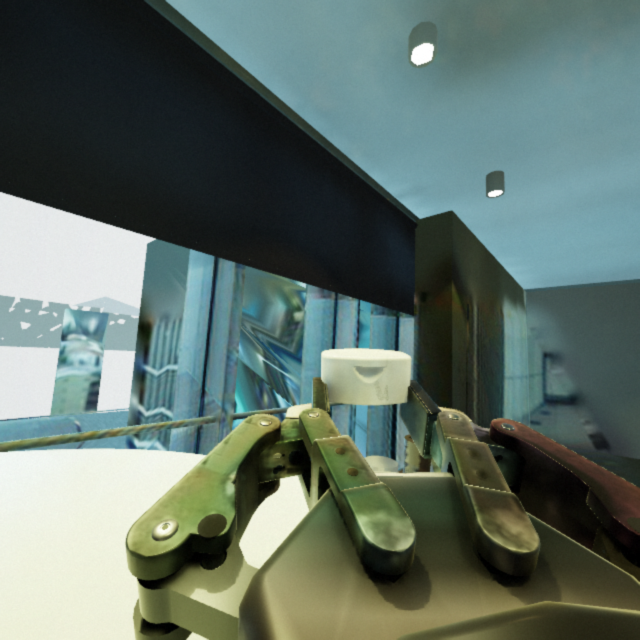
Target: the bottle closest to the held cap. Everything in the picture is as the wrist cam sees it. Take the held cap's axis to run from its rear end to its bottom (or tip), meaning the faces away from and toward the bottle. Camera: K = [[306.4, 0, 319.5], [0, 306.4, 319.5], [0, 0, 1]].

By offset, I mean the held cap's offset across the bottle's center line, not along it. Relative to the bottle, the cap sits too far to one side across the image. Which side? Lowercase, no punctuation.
left
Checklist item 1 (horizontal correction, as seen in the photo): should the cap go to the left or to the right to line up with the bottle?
Right
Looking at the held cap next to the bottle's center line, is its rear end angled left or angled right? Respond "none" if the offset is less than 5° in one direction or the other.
none
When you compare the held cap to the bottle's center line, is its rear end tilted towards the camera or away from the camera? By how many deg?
10° towards
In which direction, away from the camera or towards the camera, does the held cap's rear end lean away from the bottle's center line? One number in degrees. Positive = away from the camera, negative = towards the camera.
-10
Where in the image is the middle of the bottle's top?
x=380, y=461
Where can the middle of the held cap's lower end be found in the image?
x=364, y=396
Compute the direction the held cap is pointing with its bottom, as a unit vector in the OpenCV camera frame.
[-0.02, 1.00, 0.06]
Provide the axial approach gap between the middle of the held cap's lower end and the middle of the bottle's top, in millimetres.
32
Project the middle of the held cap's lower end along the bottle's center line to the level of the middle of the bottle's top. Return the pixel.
x=362, y=459
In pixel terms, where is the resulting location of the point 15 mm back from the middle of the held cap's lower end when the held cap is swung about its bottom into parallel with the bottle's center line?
x=364, y=367
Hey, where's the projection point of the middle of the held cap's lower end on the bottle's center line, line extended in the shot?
x=381, y=397
